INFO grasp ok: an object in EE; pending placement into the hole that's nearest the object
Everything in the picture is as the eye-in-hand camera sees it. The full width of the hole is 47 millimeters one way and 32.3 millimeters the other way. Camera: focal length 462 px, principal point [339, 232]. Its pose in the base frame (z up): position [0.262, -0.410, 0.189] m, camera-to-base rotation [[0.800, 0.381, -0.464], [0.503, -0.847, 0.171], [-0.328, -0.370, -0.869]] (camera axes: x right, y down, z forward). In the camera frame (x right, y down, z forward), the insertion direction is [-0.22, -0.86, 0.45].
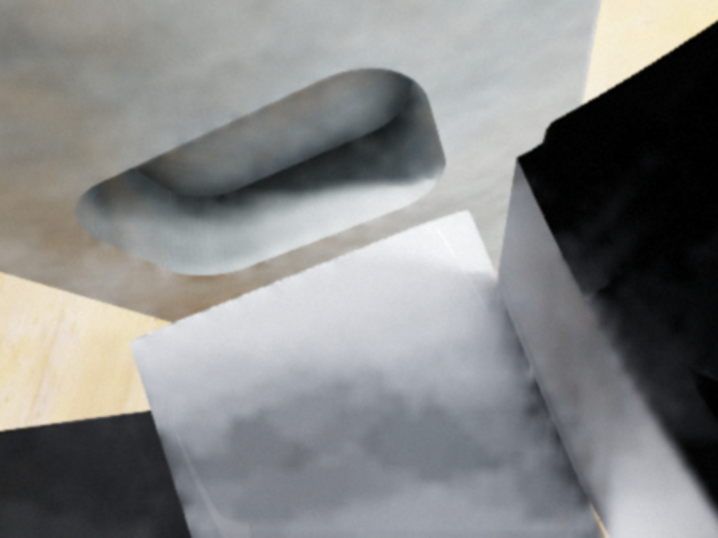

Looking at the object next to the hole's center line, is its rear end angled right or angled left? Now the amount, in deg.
8.8° right
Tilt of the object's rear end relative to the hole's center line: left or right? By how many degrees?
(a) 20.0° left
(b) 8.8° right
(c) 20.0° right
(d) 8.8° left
b
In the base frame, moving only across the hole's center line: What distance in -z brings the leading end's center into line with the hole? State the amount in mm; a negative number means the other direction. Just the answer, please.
-0.6
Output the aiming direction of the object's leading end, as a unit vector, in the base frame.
[-0.69, 0.63, 0.37]
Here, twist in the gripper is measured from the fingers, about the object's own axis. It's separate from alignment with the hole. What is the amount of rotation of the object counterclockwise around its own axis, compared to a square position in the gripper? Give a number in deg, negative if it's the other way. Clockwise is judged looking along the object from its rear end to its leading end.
0.2
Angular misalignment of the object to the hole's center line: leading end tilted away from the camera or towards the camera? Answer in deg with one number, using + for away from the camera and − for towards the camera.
-19.7
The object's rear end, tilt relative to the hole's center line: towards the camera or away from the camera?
away
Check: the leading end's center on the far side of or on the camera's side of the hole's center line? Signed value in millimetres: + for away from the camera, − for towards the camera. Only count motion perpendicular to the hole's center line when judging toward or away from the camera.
-0.2
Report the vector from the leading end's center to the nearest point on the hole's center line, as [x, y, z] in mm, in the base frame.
[-1.5, -1.6, 0.6]
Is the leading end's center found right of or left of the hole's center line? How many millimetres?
2.2 mm right
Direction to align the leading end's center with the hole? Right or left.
left
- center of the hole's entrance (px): [274, 198]
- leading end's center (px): [307, 276]
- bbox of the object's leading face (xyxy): [95, 203, 471, 353]
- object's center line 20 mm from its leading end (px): [365, 431]
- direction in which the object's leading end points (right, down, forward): [-0.36, -0.93, 0.11]
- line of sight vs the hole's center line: 57.3°
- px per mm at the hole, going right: 7.3
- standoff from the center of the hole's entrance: 12.4 mm
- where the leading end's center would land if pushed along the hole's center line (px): [290, 194]
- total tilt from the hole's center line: 21.5°
